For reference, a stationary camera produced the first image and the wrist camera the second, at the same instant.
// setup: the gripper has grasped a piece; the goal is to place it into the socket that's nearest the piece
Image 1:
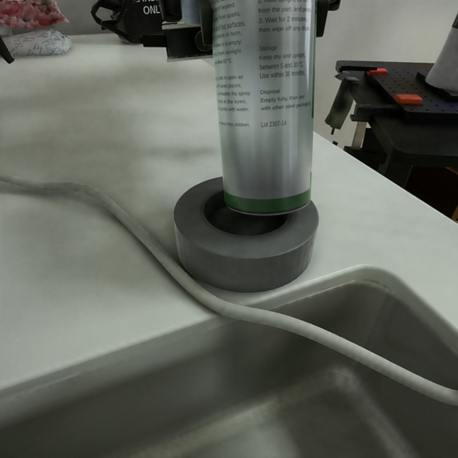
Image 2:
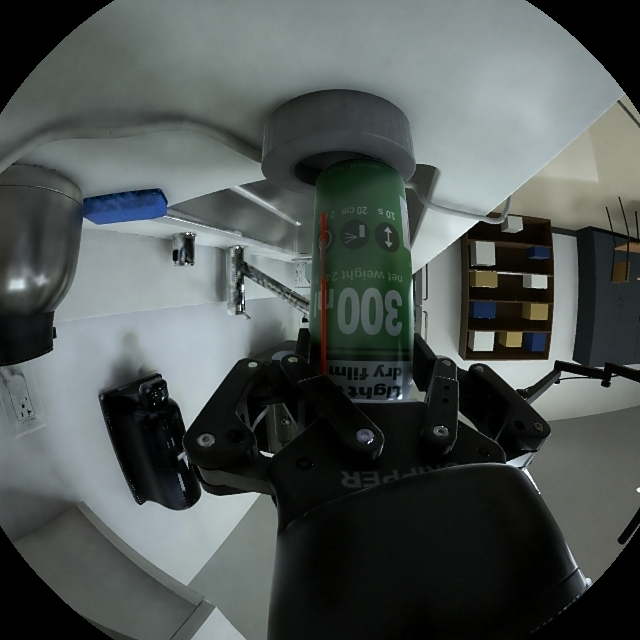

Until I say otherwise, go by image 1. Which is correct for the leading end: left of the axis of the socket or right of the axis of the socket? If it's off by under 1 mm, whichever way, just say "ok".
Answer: right

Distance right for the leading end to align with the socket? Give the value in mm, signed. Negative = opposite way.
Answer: -16

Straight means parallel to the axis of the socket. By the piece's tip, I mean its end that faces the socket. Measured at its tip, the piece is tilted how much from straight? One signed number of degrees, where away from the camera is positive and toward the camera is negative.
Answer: -13°

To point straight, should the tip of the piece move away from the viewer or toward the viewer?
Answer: away

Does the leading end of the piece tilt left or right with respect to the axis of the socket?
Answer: right

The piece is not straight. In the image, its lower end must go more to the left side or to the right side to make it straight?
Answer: left
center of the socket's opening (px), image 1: (246, 209)
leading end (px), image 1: (267, 201)
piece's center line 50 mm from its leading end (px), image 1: (265, 135)
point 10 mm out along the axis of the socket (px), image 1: (246, 198)
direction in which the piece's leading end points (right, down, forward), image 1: [0.07, 0.91, 0.41]
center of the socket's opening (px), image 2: (338, 172)
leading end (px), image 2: (359, 184)
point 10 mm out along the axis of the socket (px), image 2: (339, 183)
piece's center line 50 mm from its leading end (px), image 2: (361, 243)
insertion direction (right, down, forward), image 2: [-0.01, -0.99, -0.12]
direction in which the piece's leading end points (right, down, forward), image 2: [0.04, -0.99, 0.13]
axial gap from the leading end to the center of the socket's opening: 9 mm
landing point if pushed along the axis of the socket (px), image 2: (359, 174)
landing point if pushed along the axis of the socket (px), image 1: (266, 210)
